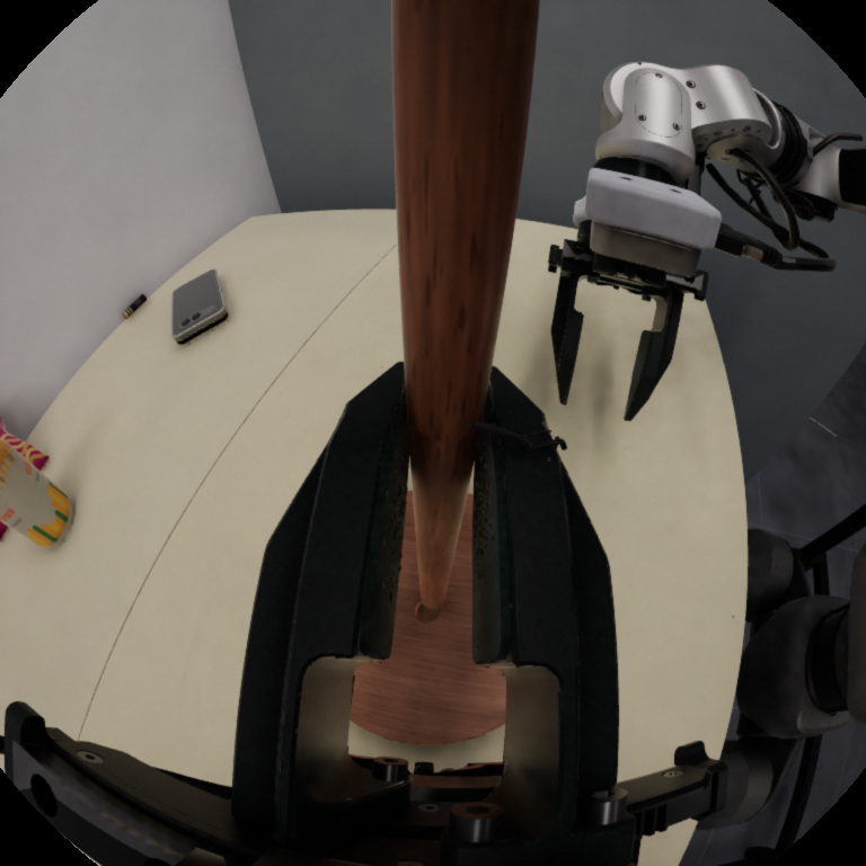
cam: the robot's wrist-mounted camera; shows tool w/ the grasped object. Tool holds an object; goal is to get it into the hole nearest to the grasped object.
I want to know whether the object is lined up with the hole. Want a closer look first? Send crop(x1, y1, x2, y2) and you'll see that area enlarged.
crop(380, 520, 500, 640)
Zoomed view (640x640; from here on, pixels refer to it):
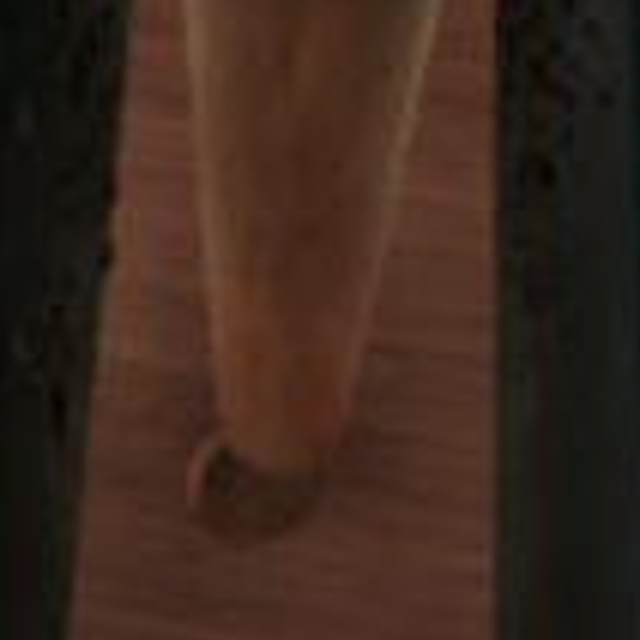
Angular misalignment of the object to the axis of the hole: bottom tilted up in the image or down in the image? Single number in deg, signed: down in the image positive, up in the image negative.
0
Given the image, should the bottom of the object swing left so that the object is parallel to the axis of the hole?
No
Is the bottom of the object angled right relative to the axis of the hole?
No
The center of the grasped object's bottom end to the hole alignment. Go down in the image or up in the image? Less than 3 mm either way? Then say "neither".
Down
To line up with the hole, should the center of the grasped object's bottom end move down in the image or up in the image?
Down
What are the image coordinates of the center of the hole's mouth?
(250, 478)
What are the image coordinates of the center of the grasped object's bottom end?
(282, 415)
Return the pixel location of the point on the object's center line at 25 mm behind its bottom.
(286, 362)
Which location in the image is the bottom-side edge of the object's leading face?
(282, 475)
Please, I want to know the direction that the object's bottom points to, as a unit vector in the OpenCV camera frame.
[-0.01, 0.58, 0.81]
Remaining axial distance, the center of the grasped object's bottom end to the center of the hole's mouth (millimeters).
Unclear when looking along the axis: roughly 0 to 21 mm. A side view would settle it.
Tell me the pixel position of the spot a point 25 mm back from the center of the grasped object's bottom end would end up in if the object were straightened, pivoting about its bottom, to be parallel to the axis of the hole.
(258, 360)
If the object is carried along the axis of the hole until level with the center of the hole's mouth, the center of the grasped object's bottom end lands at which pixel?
(284, 420)
